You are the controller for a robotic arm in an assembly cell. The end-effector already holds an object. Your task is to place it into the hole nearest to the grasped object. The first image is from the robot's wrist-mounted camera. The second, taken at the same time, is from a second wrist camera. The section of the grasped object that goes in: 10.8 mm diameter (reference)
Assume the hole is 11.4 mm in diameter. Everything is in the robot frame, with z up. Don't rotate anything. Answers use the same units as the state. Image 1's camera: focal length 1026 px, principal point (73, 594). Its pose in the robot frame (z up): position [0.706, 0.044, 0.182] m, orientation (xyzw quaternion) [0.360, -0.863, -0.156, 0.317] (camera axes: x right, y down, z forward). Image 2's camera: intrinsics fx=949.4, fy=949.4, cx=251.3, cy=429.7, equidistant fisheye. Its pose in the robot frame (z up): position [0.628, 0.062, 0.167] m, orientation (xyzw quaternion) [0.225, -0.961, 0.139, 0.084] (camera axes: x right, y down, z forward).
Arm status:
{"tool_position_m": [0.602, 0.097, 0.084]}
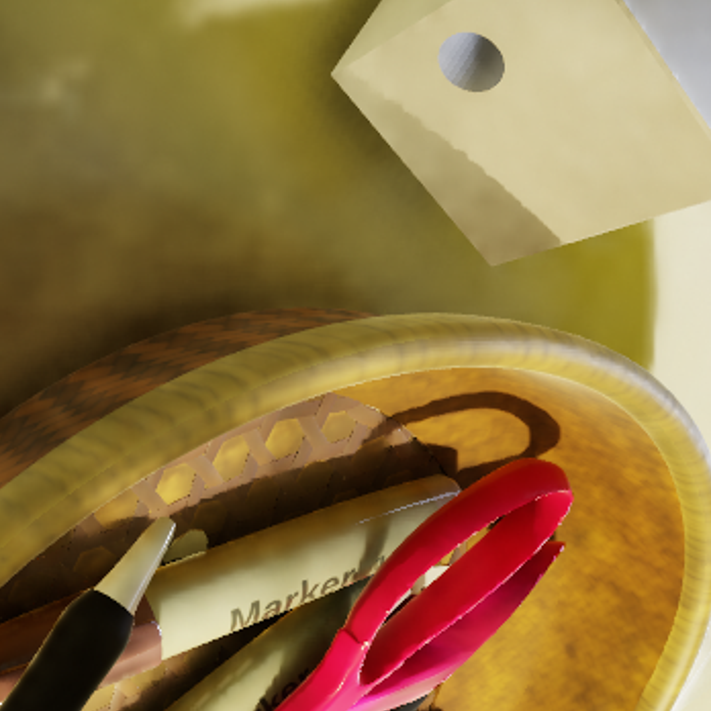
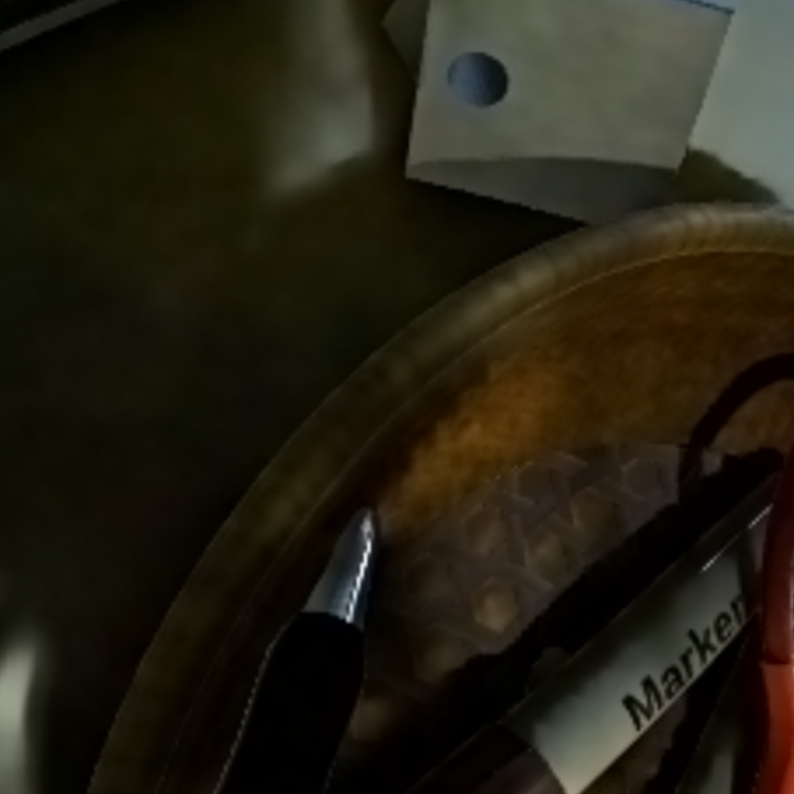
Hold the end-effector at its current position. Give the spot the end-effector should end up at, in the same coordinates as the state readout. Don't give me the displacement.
[0.602, 0.097, 0.084]
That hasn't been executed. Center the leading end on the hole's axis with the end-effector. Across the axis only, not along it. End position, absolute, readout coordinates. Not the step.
[0.606, 0.096, 0.088]
